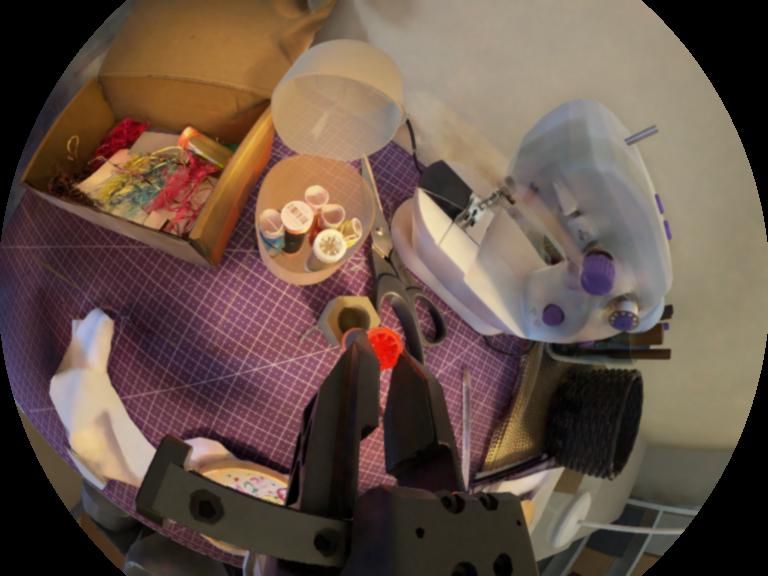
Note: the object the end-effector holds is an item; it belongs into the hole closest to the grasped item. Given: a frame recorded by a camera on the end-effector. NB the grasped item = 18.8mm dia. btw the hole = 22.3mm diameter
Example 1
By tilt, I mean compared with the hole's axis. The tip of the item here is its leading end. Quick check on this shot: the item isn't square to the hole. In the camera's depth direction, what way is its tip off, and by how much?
Away from the camera, 6°
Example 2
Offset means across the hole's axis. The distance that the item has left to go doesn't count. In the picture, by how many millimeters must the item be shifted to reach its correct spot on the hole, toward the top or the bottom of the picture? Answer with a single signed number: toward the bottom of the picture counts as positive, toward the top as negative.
-14 mm
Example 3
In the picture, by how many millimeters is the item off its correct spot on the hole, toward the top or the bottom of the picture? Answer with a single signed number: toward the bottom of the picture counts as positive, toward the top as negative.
+14 mm
